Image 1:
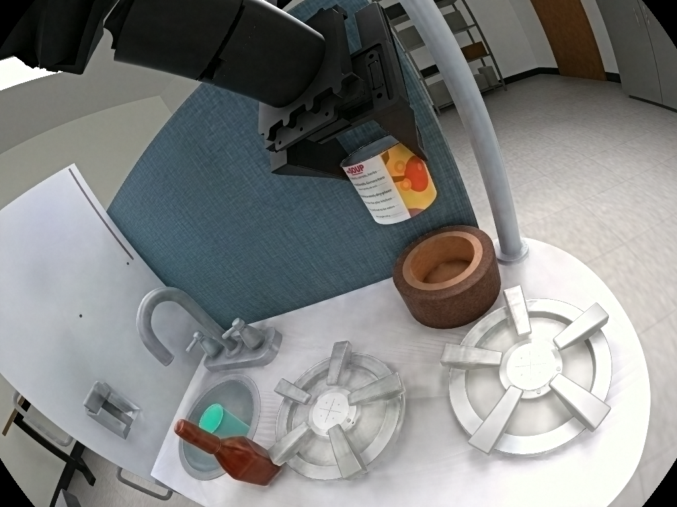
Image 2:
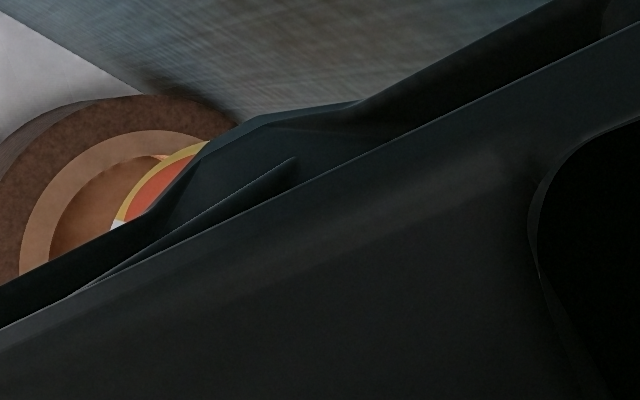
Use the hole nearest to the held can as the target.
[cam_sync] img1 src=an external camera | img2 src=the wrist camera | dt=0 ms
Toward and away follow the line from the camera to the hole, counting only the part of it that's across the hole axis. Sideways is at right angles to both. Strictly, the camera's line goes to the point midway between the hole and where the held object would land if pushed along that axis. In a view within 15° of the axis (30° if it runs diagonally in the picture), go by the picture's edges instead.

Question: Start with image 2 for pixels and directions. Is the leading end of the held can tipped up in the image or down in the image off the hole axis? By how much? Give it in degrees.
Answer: down, 1°
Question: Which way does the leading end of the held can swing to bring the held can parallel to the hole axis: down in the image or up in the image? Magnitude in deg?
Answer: up, 1°
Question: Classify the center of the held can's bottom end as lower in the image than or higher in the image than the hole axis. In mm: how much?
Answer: higher, 5.2 mm
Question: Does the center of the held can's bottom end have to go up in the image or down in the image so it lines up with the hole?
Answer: down
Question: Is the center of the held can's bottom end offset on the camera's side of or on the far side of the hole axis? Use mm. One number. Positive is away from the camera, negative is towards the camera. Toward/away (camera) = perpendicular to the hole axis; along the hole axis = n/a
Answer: -10.9
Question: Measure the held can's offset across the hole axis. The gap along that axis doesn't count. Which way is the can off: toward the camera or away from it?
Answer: Toward the camera, 10.9 mm.
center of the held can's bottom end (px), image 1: (404, 203)
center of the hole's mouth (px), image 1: (441, 257)
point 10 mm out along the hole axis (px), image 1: (438, 250)
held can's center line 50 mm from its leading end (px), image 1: (378, 152)
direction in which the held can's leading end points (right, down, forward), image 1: [0.50, 0.75, 0.43]
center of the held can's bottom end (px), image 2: (230, 268)
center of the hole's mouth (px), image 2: (158, 259)
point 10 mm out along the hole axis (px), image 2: (170, 264)
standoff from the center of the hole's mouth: 64.2 mm
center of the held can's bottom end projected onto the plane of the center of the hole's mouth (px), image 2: (134, 231)
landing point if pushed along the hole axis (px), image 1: (430, 258)
